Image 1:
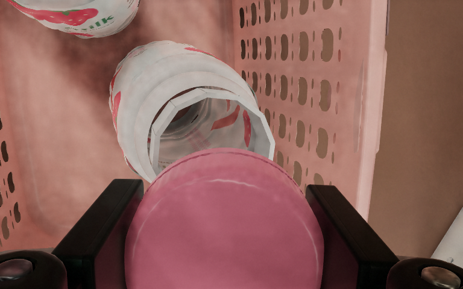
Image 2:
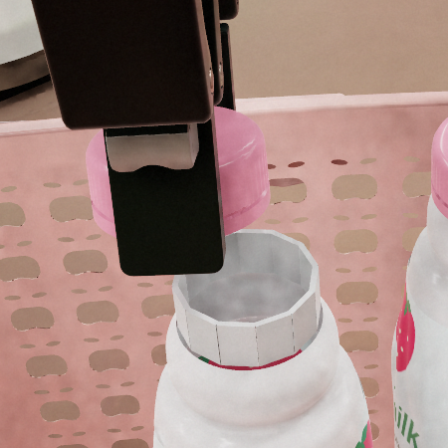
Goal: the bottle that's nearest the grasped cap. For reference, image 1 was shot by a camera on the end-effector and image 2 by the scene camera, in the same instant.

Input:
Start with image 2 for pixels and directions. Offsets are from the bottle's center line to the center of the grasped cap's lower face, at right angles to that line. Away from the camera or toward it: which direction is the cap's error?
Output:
Away from the camera.
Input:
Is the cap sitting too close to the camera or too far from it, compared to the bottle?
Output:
Too far
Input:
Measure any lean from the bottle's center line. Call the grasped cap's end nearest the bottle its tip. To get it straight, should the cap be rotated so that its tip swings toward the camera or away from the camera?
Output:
Away from the camera
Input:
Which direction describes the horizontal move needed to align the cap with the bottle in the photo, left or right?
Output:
Right
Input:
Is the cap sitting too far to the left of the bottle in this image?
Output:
Yes
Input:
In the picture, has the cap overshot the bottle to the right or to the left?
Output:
It has overshot to the left.
